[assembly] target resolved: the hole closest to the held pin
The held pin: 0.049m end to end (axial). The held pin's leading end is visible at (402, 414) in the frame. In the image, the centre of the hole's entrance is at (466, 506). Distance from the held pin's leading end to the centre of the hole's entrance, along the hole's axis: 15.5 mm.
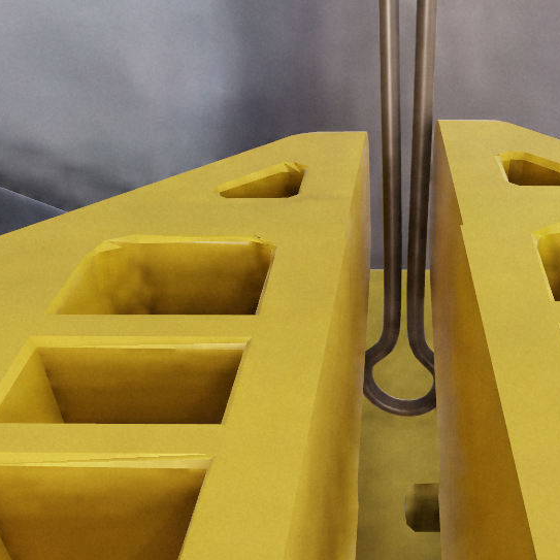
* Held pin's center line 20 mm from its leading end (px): (404, 217)
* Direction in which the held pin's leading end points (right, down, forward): [0.01, 0.76, 0.65]
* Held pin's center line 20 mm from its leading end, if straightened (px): (404, 271)
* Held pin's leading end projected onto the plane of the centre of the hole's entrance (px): (401, 498)
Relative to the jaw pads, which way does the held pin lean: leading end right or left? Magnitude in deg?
0°
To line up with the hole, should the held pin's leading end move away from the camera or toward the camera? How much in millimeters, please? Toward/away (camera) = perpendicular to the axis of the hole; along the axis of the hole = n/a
0.4 mm toward
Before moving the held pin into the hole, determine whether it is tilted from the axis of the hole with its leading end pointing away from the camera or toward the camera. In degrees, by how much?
18° toward
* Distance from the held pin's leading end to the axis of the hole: 6.5 mm
